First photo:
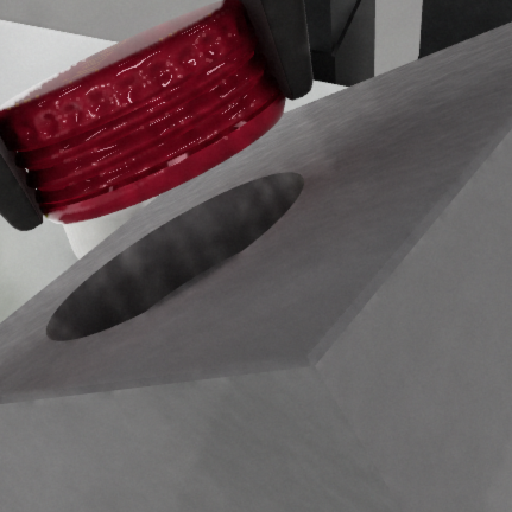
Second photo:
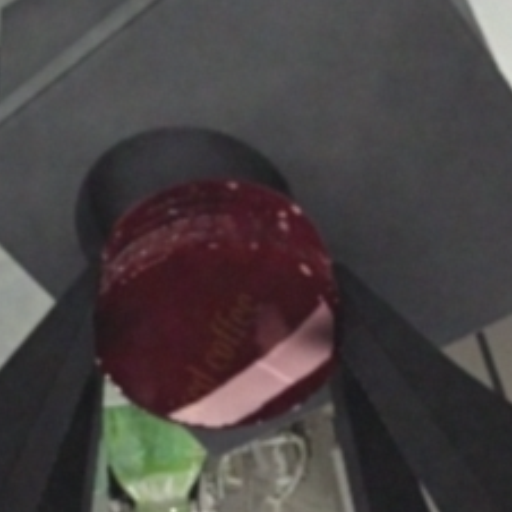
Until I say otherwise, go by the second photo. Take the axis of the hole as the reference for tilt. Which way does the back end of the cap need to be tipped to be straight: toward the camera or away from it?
The back end needs to be tipped toward the camera.

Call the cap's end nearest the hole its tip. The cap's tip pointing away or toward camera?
toward

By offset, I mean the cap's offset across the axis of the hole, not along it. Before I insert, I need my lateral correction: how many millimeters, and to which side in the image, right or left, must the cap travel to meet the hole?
6 mm, left

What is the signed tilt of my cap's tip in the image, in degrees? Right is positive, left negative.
-5°

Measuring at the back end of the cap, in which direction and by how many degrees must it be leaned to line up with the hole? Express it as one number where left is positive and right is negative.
+5°

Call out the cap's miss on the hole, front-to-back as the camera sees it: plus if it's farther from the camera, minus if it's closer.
-1 mm
